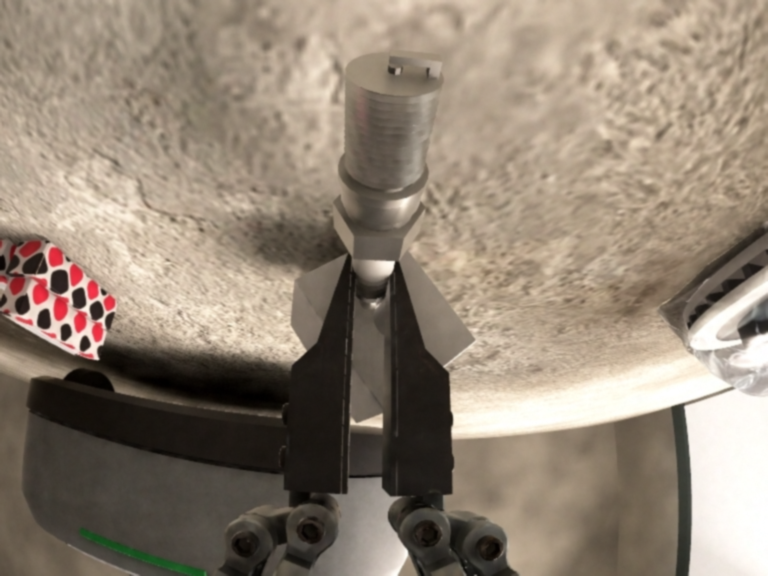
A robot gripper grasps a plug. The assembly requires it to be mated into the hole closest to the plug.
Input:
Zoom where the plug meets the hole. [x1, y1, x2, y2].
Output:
[270, 200, 480, 410]
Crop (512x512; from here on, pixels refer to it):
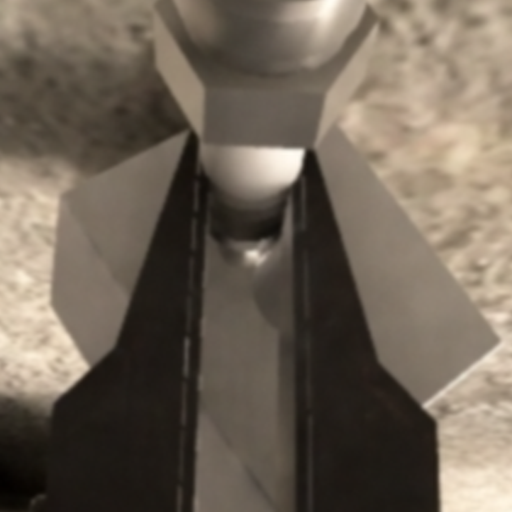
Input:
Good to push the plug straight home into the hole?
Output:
Not yet. Tilt the plug's back end 11° right, pivoting on its leading end. Shift the plug 12.7 mm right and 1.8 mm up in the image. Then push it straight in.
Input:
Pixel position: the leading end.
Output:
(241, 248)
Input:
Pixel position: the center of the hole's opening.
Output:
(302, 289)
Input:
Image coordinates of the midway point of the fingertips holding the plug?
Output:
(249, 126)
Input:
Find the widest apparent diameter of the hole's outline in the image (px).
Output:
104 px
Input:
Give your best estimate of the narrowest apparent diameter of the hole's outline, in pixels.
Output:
92 px
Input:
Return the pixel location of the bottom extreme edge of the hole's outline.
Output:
(302, 339)
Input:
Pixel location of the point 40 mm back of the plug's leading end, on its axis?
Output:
(263, 42)
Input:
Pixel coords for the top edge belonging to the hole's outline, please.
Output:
(301, 242)
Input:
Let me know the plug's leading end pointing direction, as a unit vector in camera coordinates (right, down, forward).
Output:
[-0.08, 0.47, 0.88]
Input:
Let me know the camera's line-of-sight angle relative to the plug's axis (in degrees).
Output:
26°
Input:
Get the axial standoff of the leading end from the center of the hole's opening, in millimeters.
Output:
15.8 mm
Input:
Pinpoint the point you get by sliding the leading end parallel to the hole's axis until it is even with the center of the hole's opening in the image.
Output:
(215, 292)
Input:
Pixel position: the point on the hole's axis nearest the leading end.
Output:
(338, 246)
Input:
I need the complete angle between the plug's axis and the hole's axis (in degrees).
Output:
11°
